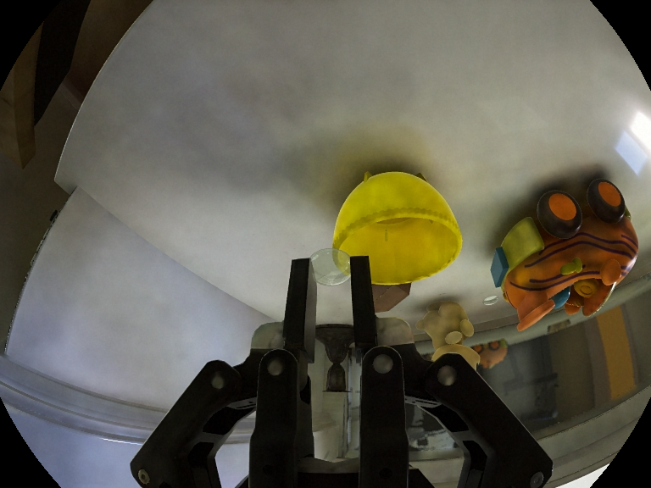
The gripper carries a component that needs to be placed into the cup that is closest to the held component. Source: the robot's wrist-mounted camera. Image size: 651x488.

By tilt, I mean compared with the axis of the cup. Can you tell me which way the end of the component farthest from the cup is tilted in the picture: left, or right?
Right
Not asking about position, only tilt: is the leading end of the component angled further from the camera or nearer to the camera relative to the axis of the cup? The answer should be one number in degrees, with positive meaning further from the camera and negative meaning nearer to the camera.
16
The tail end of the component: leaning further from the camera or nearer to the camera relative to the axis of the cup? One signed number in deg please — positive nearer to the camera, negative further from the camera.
16
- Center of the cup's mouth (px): (398, 257)
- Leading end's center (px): (330, 263)
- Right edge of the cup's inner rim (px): (455, 254)
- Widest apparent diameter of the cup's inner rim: 120 px
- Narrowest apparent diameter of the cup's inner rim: 64 px
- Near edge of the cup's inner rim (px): (404, 217)
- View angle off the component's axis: 44°
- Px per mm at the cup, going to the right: 2.2
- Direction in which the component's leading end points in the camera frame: [0.03, -0.64, 0.77]
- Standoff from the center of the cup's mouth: 3.7 mm
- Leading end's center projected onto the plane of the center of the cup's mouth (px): (331, 256)
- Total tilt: 16°
